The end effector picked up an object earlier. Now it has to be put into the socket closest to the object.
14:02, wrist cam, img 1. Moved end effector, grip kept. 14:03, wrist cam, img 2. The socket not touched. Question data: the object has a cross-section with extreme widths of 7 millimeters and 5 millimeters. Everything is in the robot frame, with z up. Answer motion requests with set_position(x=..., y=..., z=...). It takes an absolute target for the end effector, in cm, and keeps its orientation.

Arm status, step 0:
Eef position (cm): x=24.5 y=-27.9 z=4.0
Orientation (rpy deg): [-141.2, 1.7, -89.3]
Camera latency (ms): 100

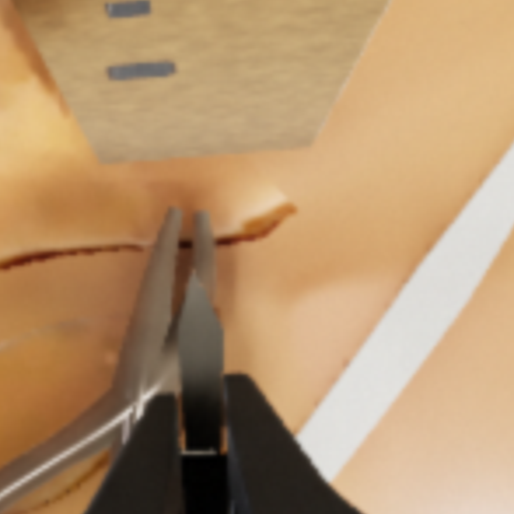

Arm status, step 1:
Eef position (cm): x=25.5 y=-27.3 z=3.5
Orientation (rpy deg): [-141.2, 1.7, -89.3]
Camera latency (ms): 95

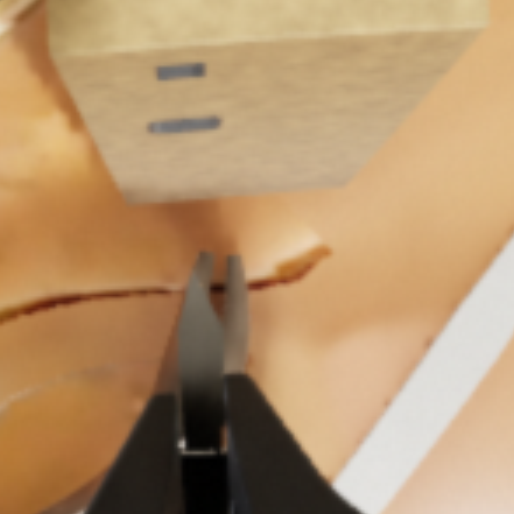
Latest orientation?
[-141.2, 1.7, -89.3]

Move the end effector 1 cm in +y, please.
set_position(x=25.5, y=-26.3, z=3.5)

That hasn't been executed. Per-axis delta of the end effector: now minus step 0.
x=1.0 y=0.6 z=-0.5
